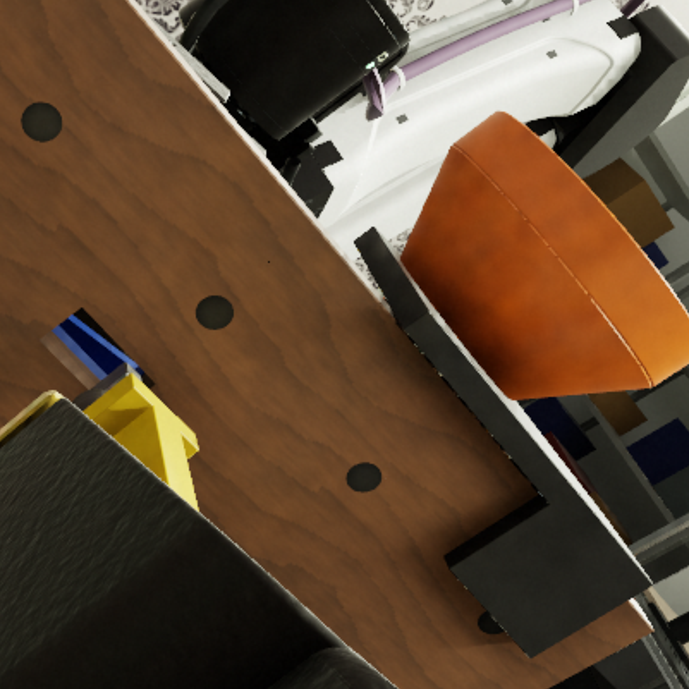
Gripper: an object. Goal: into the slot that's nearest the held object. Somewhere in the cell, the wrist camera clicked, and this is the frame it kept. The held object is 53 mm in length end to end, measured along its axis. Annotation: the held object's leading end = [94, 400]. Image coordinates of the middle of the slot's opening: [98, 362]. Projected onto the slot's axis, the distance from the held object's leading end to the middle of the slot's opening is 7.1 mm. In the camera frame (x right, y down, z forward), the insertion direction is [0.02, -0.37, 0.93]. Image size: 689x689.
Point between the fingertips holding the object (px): [102, 523]
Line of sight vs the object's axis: 31°
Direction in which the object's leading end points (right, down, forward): [-0.11, -0.36, 0.93]
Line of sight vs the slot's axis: 30°
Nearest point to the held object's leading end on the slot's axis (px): [94, 385]
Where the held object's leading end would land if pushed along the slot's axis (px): [98, 376]
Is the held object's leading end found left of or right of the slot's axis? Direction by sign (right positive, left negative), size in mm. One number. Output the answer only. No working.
0.4
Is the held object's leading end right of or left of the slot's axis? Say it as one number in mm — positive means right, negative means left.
0.4
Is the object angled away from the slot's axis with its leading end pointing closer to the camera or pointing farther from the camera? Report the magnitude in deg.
Farther, 2°
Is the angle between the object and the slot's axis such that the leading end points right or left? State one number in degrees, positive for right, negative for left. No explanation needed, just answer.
-7
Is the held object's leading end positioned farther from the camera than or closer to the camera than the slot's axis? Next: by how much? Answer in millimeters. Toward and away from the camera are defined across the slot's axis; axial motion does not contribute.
Farther, 2.6 mm
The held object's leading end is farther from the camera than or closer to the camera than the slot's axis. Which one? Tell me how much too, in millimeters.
Farther, 2.6 mm
